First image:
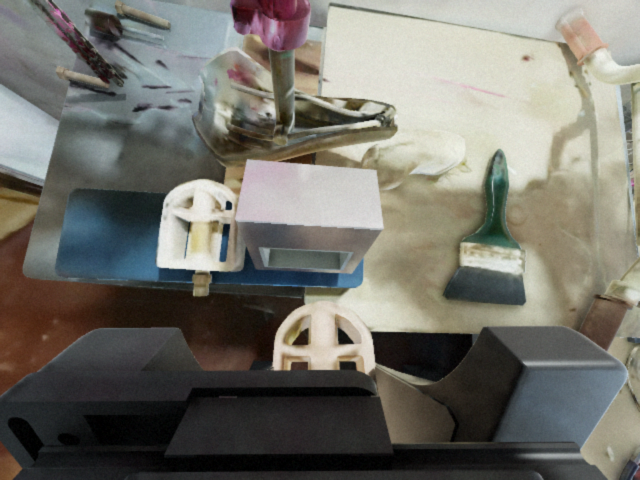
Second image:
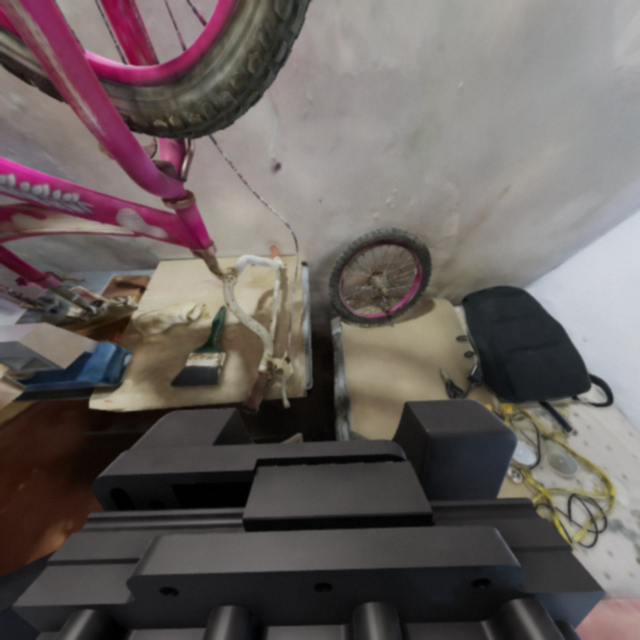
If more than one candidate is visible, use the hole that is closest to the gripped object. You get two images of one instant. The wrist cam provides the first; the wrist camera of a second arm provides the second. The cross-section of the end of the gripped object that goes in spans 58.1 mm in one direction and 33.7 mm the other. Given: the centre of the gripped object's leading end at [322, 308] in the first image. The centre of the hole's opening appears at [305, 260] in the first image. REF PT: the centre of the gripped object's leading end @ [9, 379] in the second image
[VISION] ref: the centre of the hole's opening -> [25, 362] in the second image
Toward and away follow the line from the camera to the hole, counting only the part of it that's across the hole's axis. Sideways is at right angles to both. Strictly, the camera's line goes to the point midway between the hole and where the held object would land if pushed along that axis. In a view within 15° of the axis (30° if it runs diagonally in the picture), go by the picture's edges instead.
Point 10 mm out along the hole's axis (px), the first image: [305, 272]
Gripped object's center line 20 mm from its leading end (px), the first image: [323, 338]
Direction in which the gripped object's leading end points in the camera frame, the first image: [-0.01, -0.85, 0.53]
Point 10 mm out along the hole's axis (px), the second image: [19, 367]
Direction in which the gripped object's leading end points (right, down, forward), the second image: [-0.08, -0.59, 0.81]
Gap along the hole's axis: 36.4 mm
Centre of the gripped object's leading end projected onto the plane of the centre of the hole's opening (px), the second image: [32, 361]
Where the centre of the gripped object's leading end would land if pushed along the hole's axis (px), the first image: [322, 260]
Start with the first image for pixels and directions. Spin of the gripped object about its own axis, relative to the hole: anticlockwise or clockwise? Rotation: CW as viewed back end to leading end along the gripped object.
Anticlockwise
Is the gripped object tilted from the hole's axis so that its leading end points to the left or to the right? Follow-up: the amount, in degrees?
Left, 1 deg
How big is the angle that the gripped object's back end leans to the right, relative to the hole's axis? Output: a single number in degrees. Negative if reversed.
1
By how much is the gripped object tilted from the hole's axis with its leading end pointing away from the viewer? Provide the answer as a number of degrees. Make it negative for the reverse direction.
6
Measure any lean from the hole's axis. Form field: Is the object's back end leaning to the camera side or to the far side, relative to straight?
The back end leans 6° to the camera side.
